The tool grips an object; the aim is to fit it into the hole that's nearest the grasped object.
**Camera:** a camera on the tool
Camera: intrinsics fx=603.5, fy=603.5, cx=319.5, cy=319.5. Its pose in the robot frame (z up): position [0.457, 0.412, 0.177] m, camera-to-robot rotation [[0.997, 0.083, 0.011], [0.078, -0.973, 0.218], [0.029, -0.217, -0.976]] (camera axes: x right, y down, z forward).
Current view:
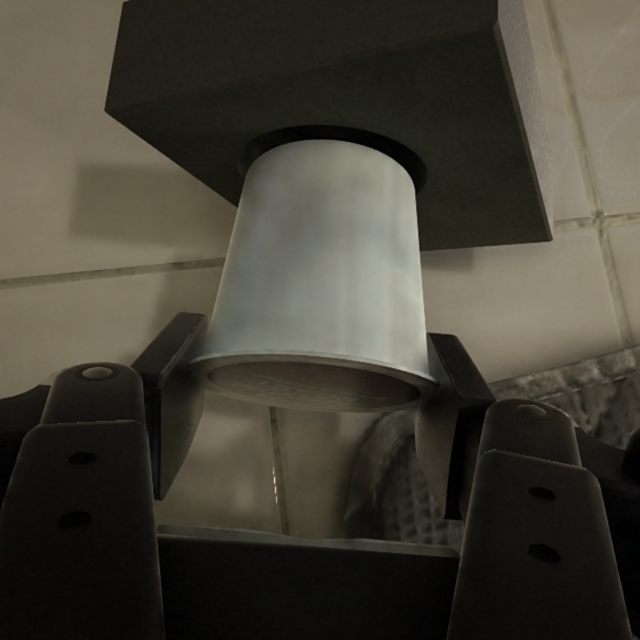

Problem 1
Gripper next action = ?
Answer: Swing the object's tail end 6° to the far side, pivoting on its leading end. Then slide it straight in.

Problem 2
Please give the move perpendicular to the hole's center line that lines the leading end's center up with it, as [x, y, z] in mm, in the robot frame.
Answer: [0.2, 0.0, -0.3]

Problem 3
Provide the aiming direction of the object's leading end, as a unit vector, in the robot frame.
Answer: [0.00, 0.99, -0.10]

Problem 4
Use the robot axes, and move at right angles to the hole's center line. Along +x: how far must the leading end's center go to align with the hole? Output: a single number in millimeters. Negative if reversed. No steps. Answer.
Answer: 0.2

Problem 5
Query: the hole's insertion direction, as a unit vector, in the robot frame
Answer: [0.00, 1.00, 0.00]

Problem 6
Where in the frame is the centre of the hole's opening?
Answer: (331, 174)

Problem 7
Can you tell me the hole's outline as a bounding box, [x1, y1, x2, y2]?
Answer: [237, 125, 426, 212]

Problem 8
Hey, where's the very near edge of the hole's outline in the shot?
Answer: (335, 124)

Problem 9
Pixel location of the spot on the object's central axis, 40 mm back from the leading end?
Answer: (315, 364)

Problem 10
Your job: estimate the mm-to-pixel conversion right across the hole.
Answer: 4.6

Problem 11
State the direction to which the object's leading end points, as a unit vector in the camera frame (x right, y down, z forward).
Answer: [0.08, -0.95, 0.31]

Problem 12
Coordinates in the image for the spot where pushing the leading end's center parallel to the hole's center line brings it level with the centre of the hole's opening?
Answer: (331, 174)

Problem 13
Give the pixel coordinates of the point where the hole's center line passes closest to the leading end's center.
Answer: (330, 186)
